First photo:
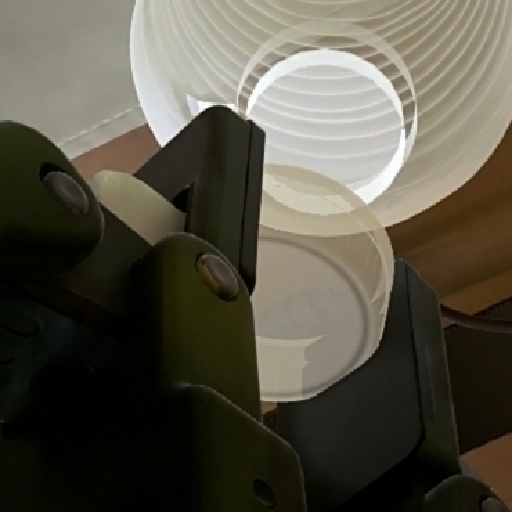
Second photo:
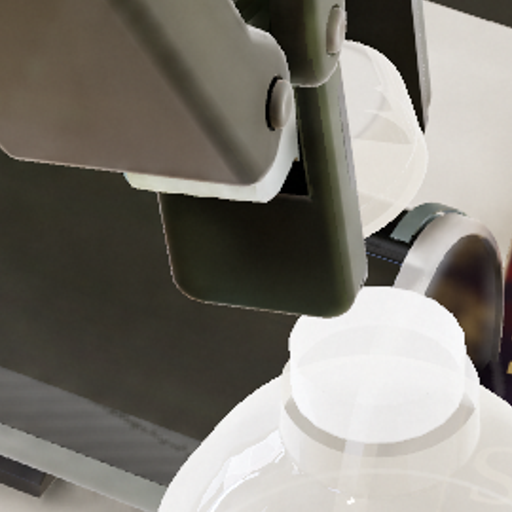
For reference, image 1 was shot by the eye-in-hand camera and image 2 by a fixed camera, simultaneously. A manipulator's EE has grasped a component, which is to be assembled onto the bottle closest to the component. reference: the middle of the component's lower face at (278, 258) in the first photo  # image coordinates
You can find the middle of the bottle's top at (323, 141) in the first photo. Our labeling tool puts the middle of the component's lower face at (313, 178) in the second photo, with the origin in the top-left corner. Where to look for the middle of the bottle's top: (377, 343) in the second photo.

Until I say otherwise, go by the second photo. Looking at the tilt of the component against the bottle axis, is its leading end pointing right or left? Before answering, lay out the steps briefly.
Leading end at (313, 178)
10 mm back along its center line: (292, 115)
If it were straight, that would be at (311, 112)
The difference has a component of 19.2 px left
At about 8.59 px/mm, that's 19.2 / 8.59 = 2.2 mm
Its back end leans asin(2.2 / 10) = 13° that way, so its leading end points right
=> Right
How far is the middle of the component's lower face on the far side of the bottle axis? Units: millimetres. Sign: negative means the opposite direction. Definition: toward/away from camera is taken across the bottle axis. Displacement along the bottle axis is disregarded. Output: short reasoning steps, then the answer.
The second photo: leading end at (313, 178), bottle at (377, 343)
The first photo: leading end at (278, 258), bottle at (323, 141)
Let g be the gap along the axis, d the offset away from the second photo's camera, and s the offset to the right in the second photo
s ≈ -7.3 mm
In the second photo it looks 19.6 mm out along the axis: 0.73 g + 0.68 d + 0.01 s = 19.6
In the first photo it looks -5.1 mm across the axis (right is positive): -0.89 d + 0.46 s = -5.1
Solving: g = 25.1 mm, d = 2.0 mm
=> 2.0
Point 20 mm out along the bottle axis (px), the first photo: (322, 200)
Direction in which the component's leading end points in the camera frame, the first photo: [0.17, -0.51, 0.85]
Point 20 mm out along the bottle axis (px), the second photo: (376, 220)
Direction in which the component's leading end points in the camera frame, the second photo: [0.28, 0.75, 0.60]
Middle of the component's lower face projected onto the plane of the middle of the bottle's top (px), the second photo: (318, 334)
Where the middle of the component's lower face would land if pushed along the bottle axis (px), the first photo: (285, 178)
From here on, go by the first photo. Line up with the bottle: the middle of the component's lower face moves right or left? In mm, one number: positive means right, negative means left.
4.9
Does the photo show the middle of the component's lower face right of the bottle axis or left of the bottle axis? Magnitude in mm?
Left, 4.9 mm
